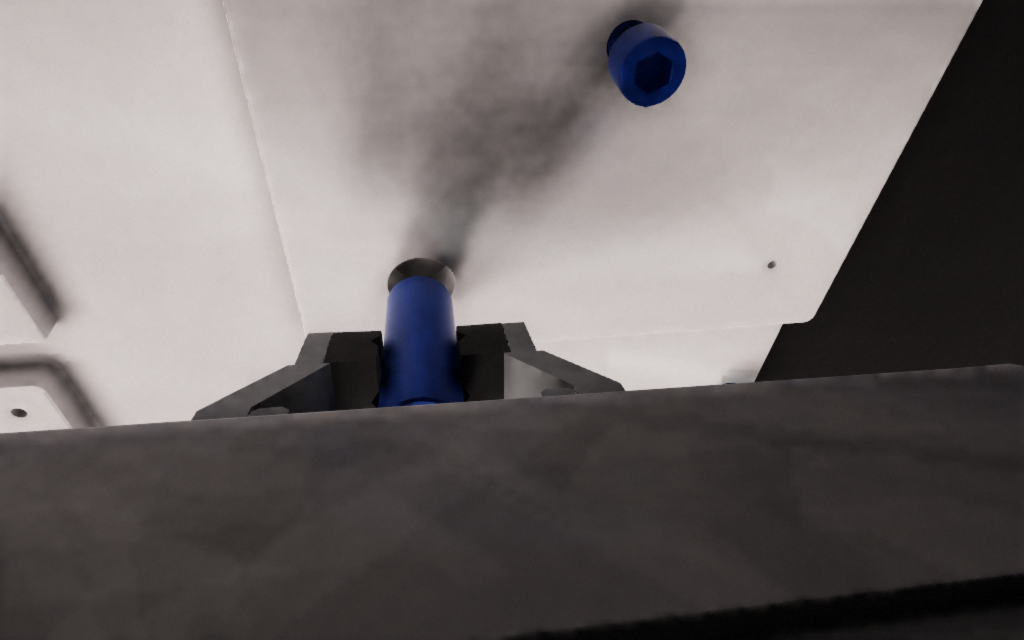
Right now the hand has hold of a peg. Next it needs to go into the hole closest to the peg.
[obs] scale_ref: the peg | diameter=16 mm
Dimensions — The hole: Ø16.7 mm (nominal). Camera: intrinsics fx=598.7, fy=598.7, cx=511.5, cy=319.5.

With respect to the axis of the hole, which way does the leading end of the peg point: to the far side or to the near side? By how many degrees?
13 degrees to the far side
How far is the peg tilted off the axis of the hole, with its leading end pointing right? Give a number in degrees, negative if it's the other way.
+1
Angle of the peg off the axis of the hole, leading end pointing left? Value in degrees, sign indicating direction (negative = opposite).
-1
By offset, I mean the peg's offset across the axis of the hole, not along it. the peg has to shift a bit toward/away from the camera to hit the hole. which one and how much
toward, 1.5 mm
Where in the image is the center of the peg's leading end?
(419, 304)
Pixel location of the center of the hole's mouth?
(421, 284)
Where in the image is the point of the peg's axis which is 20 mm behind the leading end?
(420, 347)
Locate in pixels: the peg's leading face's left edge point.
(387, 305)
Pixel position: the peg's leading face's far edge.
(421, 331)
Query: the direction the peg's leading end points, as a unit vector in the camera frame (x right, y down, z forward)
[-0.14, -0.50, 0.85]
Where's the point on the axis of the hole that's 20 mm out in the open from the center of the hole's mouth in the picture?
(425, 339)
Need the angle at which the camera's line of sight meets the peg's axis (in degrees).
28
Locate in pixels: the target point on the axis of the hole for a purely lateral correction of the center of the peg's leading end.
(422, 299)
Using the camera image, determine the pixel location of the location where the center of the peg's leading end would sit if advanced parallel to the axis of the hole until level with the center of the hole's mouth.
(418, 289)
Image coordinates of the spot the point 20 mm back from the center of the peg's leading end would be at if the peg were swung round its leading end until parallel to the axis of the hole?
(423, 362)
